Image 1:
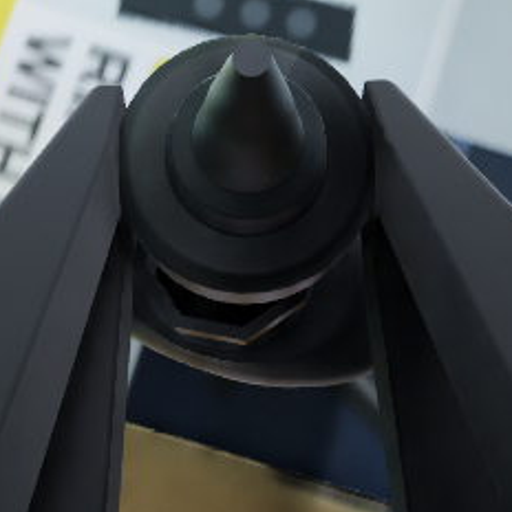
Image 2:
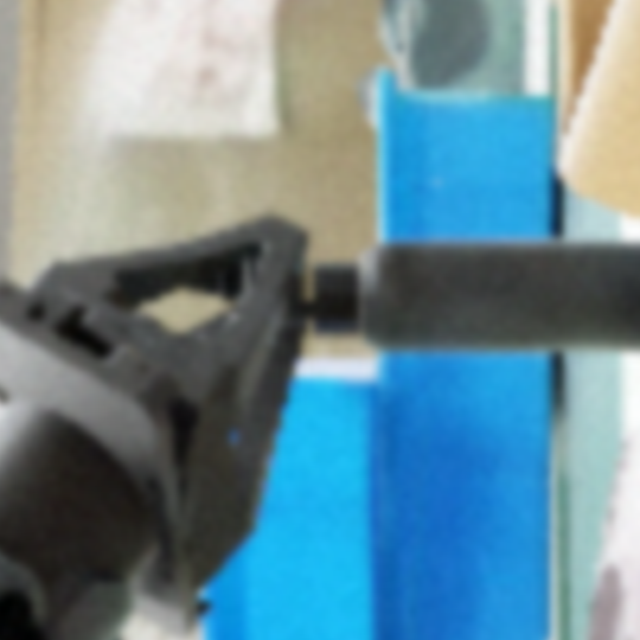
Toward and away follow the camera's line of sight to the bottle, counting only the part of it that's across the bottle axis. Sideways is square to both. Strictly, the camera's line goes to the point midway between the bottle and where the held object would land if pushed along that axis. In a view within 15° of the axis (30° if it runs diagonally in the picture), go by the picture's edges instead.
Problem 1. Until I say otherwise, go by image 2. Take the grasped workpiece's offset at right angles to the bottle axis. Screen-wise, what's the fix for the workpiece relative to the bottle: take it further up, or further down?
Take it further down on the screen.
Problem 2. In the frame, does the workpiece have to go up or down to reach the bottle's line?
It has to go down in the frame.
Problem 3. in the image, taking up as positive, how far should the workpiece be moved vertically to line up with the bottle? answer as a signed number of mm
-6 mm
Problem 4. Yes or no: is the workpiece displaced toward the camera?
No
